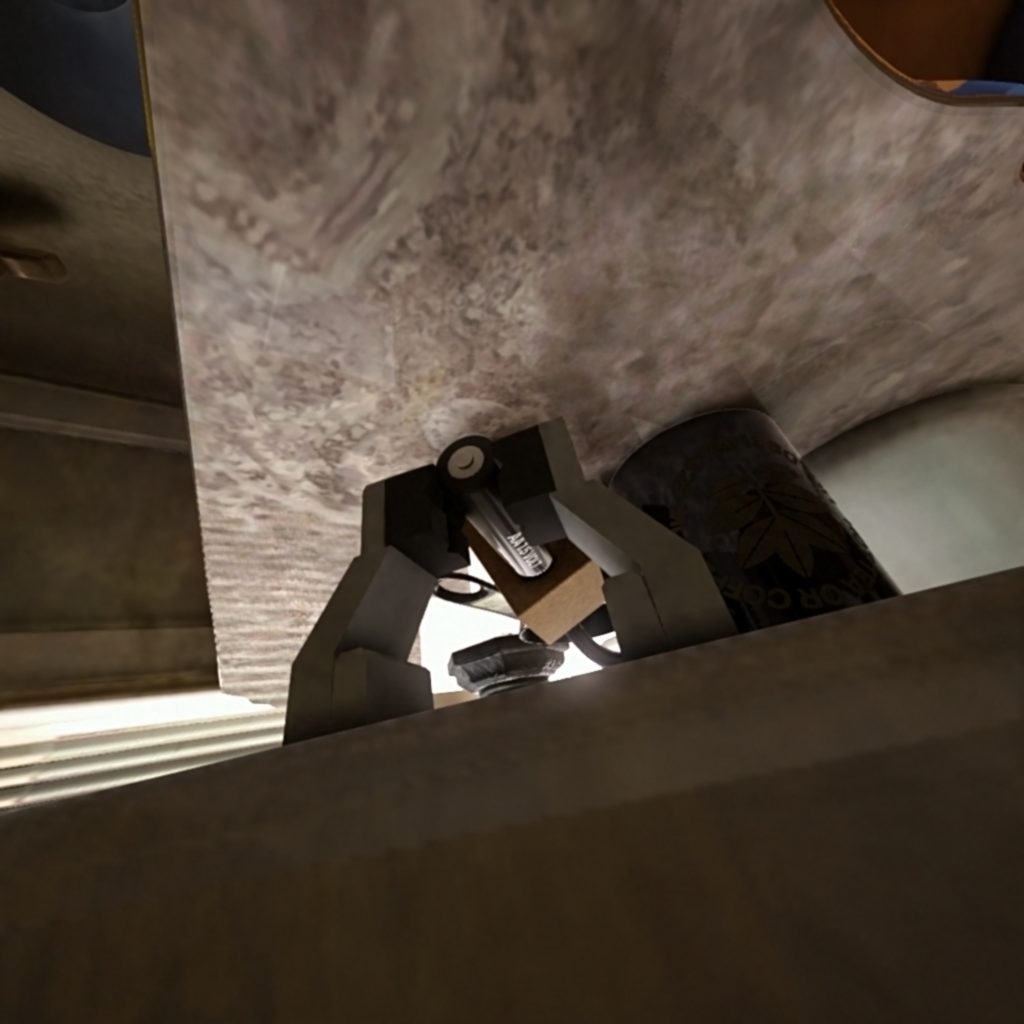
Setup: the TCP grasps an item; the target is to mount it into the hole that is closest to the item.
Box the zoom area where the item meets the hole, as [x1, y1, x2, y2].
[450, 440, 640, 630]
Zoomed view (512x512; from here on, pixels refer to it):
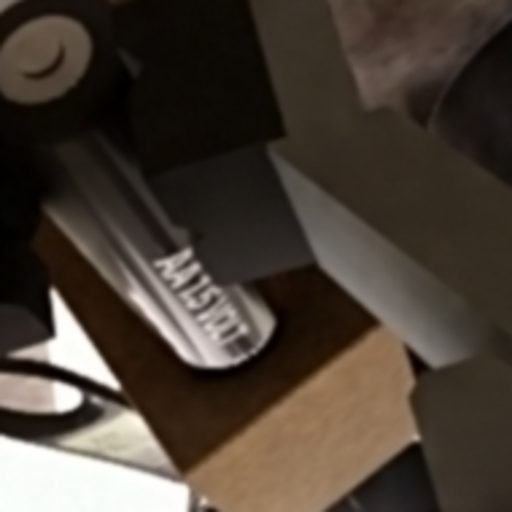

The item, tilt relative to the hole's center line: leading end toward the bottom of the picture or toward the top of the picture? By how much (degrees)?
0 degrees

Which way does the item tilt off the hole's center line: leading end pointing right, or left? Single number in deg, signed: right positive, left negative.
+1

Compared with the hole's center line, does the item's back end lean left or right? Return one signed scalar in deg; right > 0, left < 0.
-1

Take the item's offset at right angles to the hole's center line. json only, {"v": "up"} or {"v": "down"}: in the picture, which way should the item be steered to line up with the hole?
{"v": "up"}

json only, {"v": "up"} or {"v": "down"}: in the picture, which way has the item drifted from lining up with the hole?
{"v": "down"}

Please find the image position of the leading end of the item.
(218,308)

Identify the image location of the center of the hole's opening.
(214,305)

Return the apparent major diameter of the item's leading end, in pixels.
127

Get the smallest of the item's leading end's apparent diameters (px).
114

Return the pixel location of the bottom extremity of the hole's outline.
(215,379)

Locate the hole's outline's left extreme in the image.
(140,314)

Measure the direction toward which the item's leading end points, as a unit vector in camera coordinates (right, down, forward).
[0.30, 0.46, 0.84]

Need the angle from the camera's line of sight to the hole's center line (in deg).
27

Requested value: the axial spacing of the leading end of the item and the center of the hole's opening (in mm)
2

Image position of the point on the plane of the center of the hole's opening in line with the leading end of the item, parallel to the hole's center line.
(224,315)

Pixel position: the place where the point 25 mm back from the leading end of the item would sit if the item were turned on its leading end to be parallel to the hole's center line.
(150,207)

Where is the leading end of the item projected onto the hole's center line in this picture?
(208,297)
